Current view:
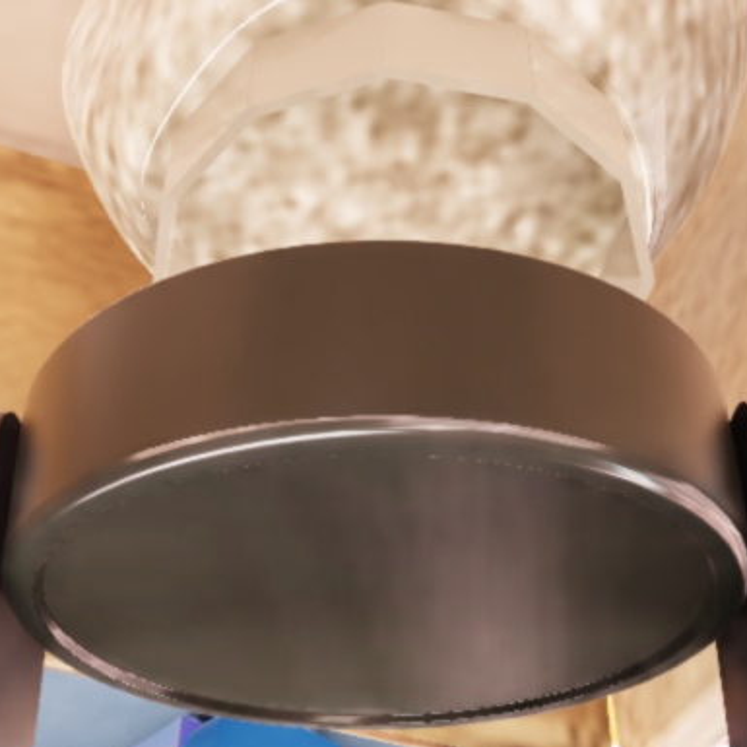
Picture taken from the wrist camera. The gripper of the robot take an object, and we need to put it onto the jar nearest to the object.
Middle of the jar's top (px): (397, 293)
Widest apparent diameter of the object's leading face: 699 px
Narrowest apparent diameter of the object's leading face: 356 px
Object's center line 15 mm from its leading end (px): (371, 603)
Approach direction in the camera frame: [0.05, -0.74, 0.67]
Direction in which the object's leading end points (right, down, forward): [0.02, -0.87, 0.49]
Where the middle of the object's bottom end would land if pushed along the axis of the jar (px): (371, 245)
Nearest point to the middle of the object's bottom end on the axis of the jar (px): (398, 506)
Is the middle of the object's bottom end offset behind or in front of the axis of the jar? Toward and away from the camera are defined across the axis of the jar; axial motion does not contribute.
In front
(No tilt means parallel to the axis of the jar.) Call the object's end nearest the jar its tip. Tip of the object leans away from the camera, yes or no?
No
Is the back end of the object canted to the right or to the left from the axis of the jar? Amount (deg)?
Right, 1°
